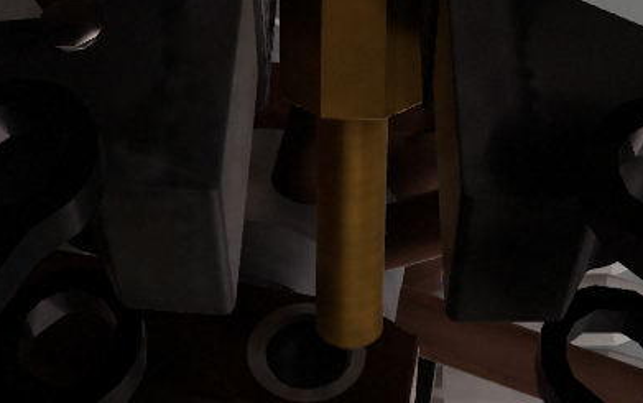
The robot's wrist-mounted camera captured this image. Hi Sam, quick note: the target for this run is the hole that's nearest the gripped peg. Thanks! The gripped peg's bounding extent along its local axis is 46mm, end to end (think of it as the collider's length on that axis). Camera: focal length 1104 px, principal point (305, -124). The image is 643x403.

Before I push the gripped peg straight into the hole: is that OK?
No. Swing the gripped peg's rear end 12 degrees towards the camera, pivoting on its leading end. Shift the gripped peg 3.2 mm left. Then slide it straight in.
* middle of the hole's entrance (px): (306, 351)
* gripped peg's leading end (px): (348, 336)
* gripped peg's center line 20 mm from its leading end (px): (352, 88)
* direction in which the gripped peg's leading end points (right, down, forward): [0.00, 0.97, 0.25]
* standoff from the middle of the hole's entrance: 1.9 mm
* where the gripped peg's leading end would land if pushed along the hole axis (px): (348, 354)
